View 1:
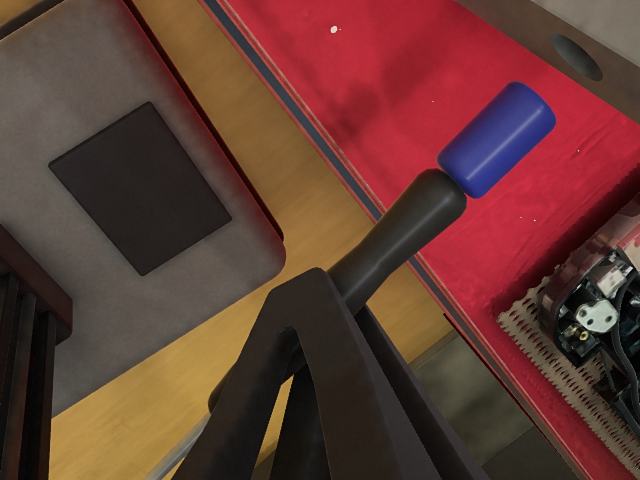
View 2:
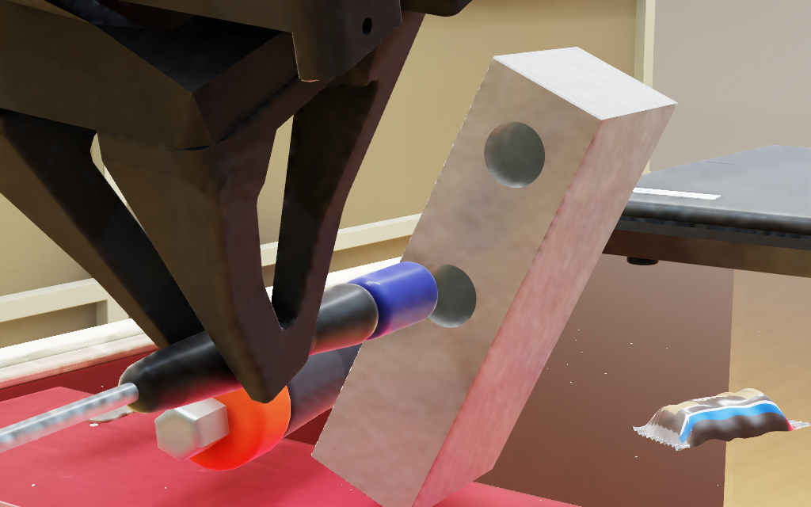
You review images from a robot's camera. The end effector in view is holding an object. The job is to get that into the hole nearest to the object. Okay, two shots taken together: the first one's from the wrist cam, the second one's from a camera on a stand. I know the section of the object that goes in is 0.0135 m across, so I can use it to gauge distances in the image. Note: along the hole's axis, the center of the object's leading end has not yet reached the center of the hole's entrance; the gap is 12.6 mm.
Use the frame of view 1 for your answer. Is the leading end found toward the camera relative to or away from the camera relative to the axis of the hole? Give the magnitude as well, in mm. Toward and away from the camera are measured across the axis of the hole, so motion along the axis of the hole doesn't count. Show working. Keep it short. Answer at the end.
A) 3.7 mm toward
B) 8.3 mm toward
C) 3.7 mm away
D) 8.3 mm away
View 1: leading end at (536, 99), hole at (576, 57)
View 2: leading end at (413, 290), hole at (447, 296)
Let g be the gap along the axis, d the offset away from view 1's camera, and s the offset to the right in view 1
s ≈ 0.3 mm
In view 1 it looks 11.0 mm out along the axis: 0.96 g + 0.28 d = 11.0
In view 2 it looks -3.7 mm across the axis (down is positive): 0.98 d - 0.2 s = -3.7
Solving: g = 12.5 mm, d = -3.7 mm
So: A

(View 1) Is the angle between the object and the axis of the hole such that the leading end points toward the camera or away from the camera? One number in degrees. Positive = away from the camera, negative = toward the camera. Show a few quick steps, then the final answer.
If it were straight, the object would be seen about 78° from end-on
It's seen about 78° from end-on
Its back end leans 78 - 78 = 0°
So: 0
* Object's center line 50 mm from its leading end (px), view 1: (367, 267)
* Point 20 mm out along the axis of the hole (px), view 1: (507, 127)
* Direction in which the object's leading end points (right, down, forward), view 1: [0.69, -0.71, -0.14]
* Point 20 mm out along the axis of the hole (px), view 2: (405, 312)
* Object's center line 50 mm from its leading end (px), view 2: (290, 335)
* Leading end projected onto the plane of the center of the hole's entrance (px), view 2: (439, 281)
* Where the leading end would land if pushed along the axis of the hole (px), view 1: (580, 54)
